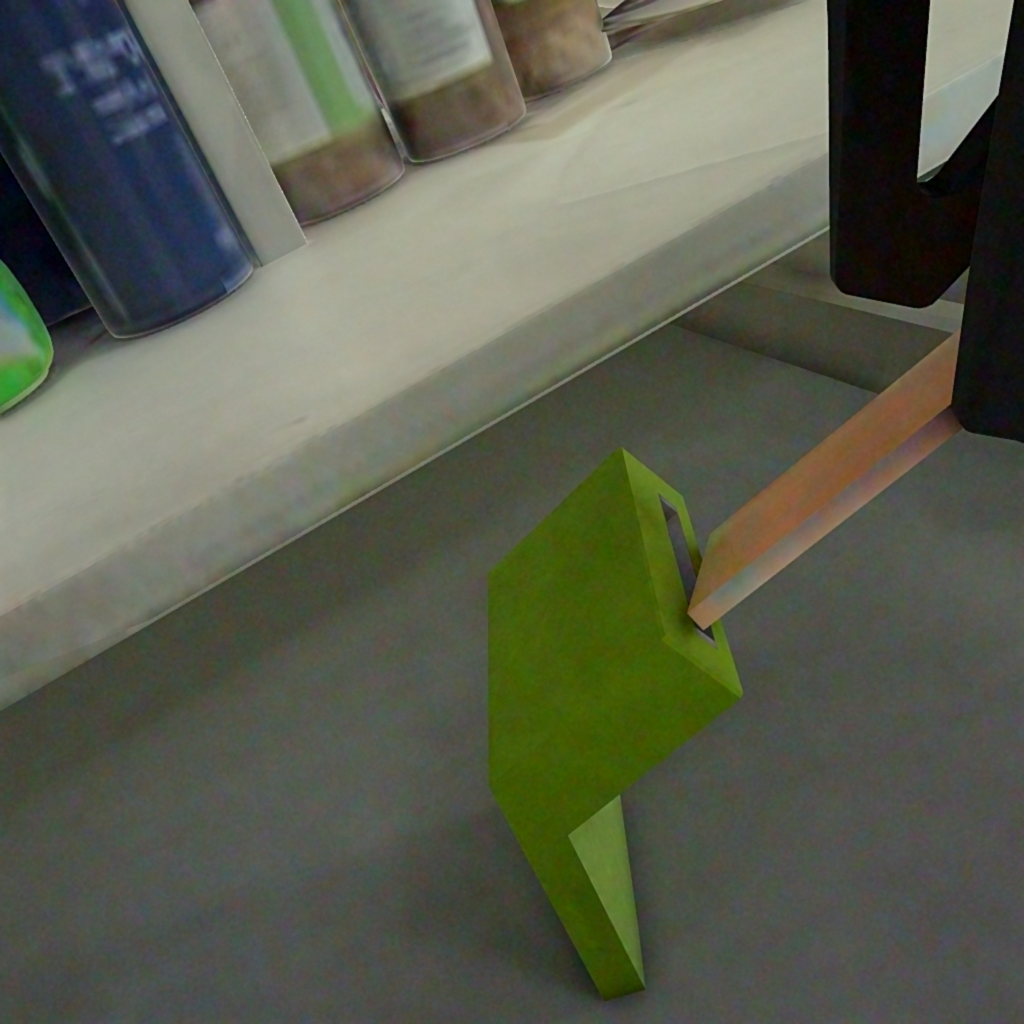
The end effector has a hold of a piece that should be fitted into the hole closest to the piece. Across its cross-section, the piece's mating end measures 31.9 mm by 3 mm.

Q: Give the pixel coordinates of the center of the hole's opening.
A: (685, 564)
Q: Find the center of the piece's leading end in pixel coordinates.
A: (705, 578)
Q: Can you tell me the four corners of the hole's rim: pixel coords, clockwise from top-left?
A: (660, 498), (677, 512), (714, 641), (694, 626)
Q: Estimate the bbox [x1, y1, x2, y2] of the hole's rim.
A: [660, 498, 714, 641]
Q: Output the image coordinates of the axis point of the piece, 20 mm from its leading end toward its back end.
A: (819, 487)
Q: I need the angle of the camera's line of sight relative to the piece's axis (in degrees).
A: 73°
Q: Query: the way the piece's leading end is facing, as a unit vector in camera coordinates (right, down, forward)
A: [-0.68, 0.62, 0.38]
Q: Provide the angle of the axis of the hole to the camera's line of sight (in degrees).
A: 73°
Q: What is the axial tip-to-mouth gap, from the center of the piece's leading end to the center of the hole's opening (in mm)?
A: 2.1 mm
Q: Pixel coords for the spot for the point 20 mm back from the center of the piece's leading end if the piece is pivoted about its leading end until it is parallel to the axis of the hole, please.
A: (815, 483)
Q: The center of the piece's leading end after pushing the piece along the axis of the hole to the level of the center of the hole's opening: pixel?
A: (694, 587)
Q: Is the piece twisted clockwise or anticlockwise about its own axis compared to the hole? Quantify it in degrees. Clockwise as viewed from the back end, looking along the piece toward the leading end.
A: Clockwise, 21°
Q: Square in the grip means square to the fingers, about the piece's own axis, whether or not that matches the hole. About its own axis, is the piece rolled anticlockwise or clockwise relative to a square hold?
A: Clockwise
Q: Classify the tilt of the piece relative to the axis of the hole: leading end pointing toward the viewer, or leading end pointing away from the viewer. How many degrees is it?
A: 0°
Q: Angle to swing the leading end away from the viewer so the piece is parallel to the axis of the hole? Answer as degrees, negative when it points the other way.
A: 0
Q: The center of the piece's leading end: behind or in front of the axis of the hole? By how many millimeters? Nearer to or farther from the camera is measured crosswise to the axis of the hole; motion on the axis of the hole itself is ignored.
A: In front, 3.9 mm
